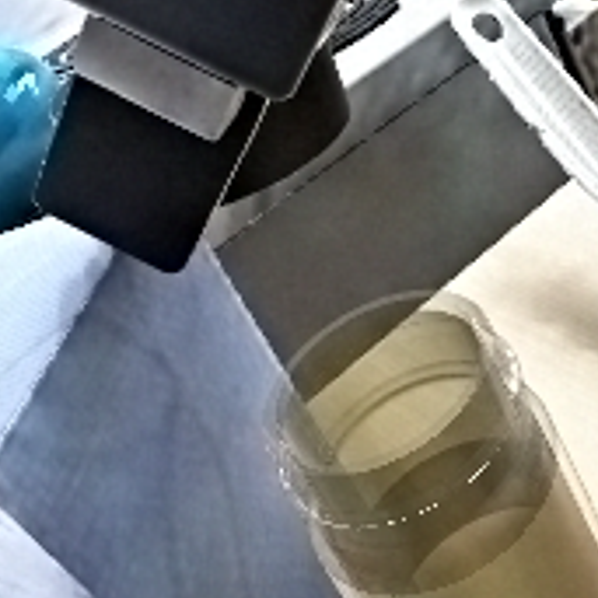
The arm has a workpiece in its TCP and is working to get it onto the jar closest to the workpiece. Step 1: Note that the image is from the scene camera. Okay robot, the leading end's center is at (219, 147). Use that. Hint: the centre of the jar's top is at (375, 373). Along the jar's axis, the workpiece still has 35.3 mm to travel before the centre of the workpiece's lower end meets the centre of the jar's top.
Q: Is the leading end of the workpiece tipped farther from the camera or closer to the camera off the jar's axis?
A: farther

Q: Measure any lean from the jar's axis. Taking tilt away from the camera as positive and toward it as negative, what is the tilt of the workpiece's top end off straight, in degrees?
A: -3°
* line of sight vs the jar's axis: 55°

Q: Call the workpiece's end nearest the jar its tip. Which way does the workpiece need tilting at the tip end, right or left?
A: Right

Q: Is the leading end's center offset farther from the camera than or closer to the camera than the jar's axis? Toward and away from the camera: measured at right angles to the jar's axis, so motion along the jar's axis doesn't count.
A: farther

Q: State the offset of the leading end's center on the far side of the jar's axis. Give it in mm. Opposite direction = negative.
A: 18.4
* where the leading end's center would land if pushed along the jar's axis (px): (321, 327)
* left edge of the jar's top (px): (264, 442)
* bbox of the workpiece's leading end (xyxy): [86, 85, 351, 224]
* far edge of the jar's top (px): (341, 315)
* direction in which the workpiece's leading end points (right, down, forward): [0.29, 0.90, 0.33]
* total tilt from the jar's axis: 8°
